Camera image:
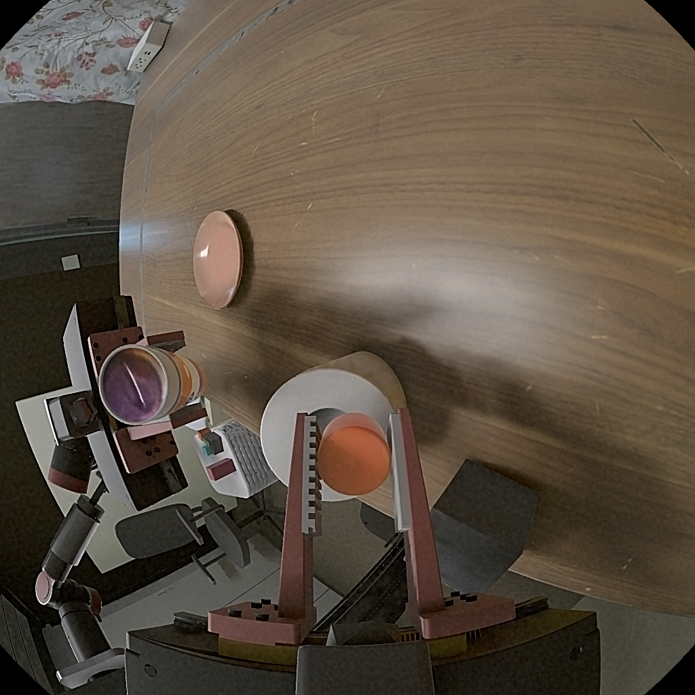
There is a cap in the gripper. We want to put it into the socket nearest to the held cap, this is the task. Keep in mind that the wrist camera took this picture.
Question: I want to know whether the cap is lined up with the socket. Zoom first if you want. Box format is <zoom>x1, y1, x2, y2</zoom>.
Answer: <zoom>240, 360, 420, 540</zoom>
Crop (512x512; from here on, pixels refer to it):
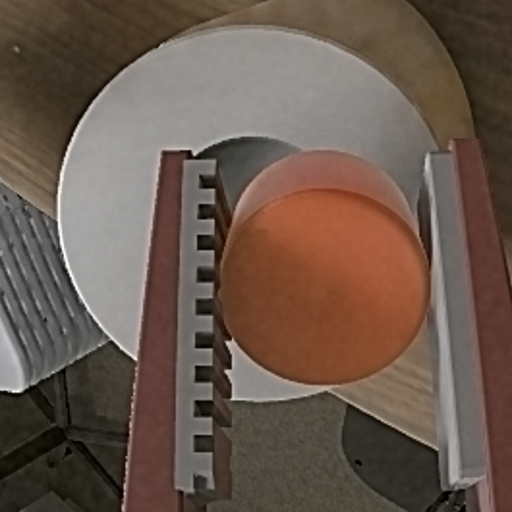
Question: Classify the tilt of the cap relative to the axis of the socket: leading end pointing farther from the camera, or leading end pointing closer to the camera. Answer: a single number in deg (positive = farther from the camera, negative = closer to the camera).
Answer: 1
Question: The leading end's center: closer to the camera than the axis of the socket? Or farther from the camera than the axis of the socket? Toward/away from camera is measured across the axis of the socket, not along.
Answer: closer
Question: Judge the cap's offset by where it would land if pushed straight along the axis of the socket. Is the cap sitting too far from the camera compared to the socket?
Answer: No
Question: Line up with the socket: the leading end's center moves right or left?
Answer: left
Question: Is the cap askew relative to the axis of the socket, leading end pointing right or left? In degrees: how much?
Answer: right, 1 deg
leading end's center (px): (322, 237)
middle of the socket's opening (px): (254, 226)
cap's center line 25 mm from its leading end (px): (324, 295)
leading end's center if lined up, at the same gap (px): (247, 261)
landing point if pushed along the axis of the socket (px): (320, 205)
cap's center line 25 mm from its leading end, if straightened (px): (327, 299)
